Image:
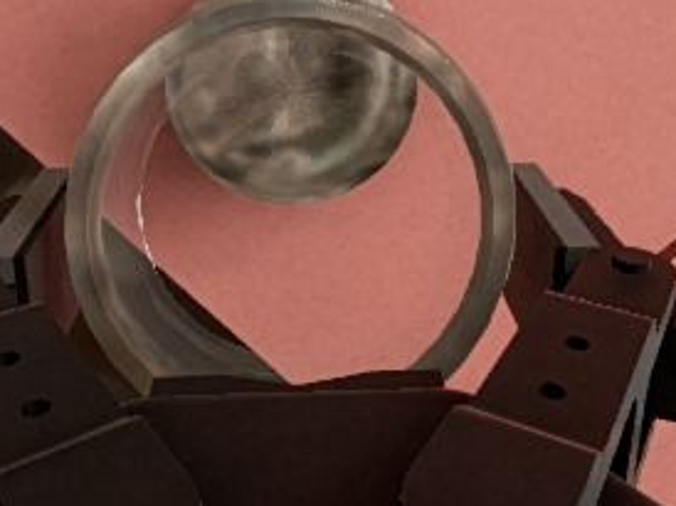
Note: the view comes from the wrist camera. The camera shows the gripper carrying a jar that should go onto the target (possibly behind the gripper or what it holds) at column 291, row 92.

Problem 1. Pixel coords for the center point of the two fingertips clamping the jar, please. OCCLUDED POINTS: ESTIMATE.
(295, 209)
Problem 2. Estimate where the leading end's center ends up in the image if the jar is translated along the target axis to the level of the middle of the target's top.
(298, 133)
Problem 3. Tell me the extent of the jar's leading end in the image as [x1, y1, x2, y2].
[133, 41, 455, 363]
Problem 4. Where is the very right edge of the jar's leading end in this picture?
(456, 205)
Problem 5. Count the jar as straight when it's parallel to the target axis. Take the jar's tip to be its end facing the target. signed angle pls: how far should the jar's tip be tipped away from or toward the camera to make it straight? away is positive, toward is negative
-21°
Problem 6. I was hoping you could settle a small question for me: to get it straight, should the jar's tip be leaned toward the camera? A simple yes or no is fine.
Yes
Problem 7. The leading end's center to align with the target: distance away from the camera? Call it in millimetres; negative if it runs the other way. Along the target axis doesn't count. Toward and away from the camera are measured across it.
-11.6
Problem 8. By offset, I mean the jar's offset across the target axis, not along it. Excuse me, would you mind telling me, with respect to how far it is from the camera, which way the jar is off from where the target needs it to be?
Too far from the camera
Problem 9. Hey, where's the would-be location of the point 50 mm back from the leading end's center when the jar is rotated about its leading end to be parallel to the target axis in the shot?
(293, 323)
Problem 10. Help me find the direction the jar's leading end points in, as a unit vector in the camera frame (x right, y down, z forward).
[-0.06, 0.06, 1.00]
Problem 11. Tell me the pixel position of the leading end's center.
(296, 200)
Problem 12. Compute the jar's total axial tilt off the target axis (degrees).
21°
